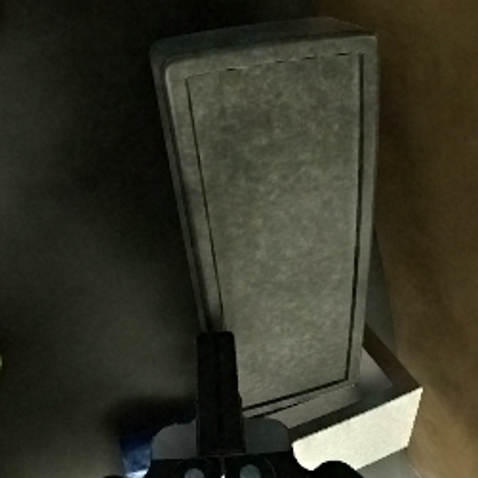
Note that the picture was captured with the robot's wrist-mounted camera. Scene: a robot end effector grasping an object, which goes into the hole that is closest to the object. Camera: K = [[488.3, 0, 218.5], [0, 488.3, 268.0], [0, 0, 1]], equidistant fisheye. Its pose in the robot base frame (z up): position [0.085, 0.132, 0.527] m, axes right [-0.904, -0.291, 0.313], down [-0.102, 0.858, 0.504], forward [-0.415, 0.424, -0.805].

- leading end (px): (282, 378)
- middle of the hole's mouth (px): (319, 384)
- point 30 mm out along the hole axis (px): (320, 330)
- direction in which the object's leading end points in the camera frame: [0.12, 0.79, 0.61]
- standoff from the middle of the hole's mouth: 8.2 mm
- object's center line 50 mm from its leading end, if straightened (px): (276, 275)
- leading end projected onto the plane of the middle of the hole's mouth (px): (283, 391)
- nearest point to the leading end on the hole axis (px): (319, 371)
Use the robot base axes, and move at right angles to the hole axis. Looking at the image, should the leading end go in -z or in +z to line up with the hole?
+z
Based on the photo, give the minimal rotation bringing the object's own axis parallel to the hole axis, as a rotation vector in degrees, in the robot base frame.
[3, 1, -1]
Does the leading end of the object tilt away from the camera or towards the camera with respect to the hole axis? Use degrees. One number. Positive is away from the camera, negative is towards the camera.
3.3
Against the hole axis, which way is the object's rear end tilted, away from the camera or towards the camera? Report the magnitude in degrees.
towards, 3.3 degrees
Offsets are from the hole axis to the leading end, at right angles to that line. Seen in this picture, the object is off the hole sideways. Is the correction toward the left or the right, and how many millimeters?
Toward the right, 14.8 mm
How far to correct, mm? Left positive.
-14.8 mm
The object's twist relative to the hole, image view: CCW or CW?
CW
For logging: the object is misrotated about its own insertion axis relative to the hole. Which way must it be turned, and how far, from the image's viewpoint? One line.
counterclockwise 5.4 degrees
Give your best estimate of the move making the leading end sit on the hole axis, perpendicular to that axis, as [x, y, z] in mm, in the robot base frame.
[-13.4, -6.3, 3.1]
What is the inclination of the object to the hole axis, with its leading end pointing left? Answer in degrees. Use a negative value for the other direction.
0.4
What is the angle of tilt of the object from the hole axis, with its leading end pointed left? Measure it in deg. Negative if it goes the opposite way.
0.4
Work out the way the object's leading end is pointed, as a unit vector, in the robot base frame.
[-0.44, 0.90, -0.05]
